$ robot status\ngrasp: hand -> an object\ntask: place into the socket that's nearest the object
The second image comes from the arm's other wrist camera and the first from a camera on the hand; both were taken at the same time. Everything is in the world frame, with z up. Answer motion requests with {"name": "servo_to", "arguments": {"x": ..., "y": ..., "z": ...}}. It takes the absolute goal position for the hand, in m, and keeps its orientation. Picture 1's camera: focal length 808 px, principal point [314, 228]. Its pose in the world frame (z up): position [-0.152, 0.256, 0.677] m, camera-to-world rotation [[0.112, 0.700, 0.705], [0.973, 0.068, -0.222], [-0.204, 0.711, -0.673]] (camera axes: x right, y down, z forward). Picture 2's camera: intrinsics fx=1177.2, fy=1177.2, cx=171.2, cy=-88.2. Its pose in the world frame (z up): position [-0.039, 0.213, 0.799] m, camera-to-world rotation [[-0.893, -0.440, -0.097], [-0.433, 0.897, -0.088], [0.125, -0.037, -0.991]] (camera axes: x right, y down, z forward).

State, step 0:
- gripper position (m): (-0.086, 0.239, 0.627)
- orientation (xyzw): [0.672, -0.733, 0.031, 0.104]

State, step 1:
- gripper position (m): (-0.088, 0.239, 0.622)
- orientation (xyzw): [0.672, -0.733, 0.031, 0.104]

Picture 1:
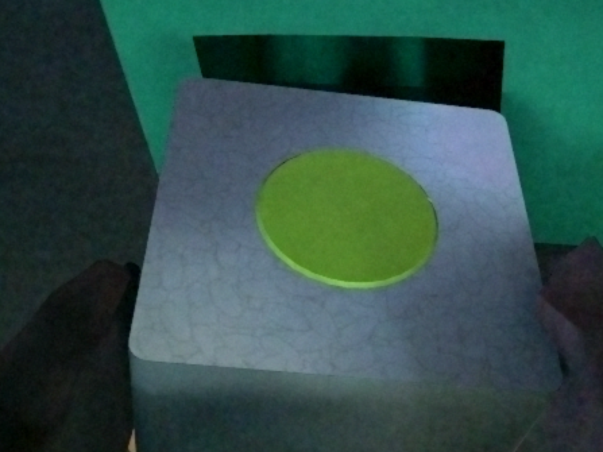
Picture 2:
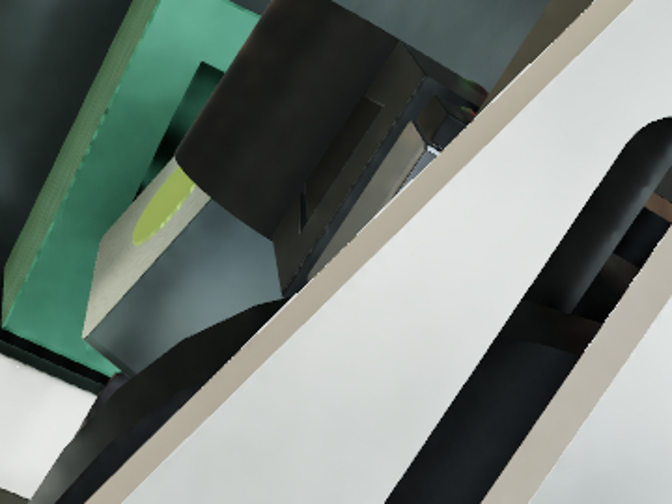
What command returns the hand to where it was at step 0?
{"name": "servo_to", "arguments": {"x": -0.086, "y": 0.239, "z": 0.627}}
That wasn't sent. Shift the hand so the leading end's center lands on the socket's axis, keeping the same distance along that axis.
{"name": "servo_to", "arguments": {"x": -0.088, "y": 0.240, "z": 0.622}}
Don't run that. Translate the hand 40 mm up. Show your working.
Now at (-0.088, 0.239, 0.622)
Move by (0.000, 0.000, 0.040)
x: -0.088 + 0.000 = -0.088
y: 0.239 + 0.000 = 0.239
z: 0.622 + 0.040 = 0.662
Answer: {"name": "servo_to", "arguments": {"x": -0.088, "y": 0.239, "z": 0.662}}
